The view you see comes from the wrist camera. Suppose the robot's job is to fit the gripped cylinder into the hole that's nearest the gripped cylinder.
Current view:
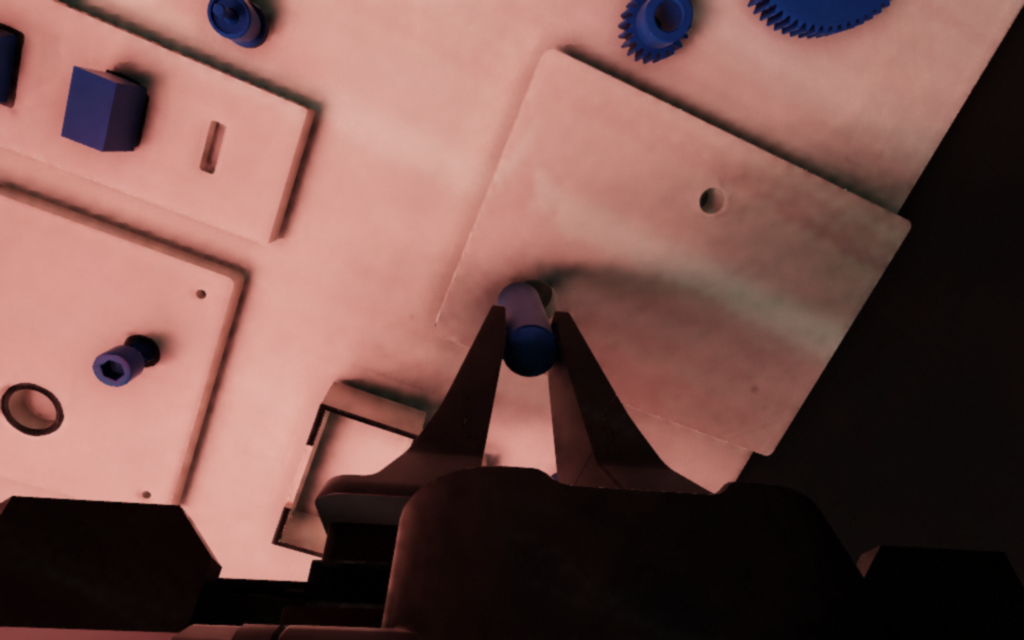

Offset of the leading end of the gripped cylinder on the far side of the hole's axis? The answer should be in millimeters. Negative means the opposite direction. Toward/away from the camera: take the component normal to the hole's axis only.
-2.3
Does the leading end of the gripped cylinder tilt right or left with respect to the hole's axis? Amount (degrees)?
Right, 1°
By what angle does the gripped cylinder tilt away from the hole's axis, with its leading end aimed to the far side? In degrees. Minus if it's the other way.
0
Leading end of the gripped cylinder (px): (518, 302)
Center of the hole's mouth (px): (534, 302)
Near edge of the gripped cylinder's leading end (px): (511, 283)
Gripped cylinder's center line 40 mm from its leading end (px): (527, 340)
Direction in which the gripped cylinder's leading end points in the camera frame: [-0.06, -0.31, 0.95]
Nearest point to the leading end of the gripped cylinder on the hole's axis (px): (534, 303)
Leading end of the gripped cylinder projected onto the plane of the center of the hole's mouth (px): (518, 301)
